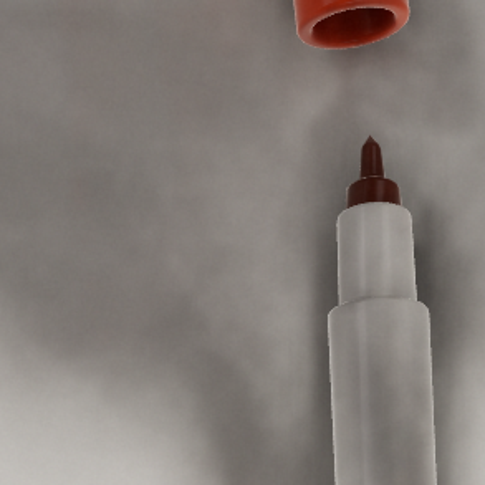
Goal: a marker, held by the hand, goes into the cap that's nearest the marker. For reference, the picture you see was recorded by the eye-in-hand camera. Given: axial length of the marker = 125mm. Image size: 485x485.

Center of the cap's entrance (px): [353, 27]
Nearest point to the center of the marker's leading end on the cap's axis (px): [367, 135]
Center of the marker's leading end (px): [370, 134]
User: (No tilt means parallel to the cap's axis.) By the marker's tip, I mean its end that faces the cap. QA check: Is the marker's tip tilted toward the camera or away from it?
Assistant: The tip is tilted 13° away from the camera.
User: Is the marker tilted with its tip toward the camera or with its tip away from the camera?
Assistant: It's tilted 13° with its tip away from the camera.
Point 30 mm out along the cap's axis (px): [382, 247]
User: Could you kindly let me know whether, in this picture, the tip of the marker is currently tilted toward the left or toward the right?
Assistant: The tip is tilted toward the right.
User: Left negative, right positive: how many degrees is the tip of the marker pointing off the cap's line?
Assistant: 5°
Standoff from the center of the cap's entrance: 14.3 mm
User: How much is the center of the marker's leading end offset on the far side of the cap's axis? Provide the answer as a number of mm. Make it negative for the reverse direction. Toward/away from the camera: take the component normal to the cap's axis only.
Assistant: -0.5
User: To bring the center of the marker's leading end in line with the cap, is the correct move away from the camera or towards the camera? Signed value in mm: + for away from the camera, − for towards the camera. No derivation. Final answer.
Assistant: 0.5
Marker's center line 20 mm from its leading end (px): [376, 271]
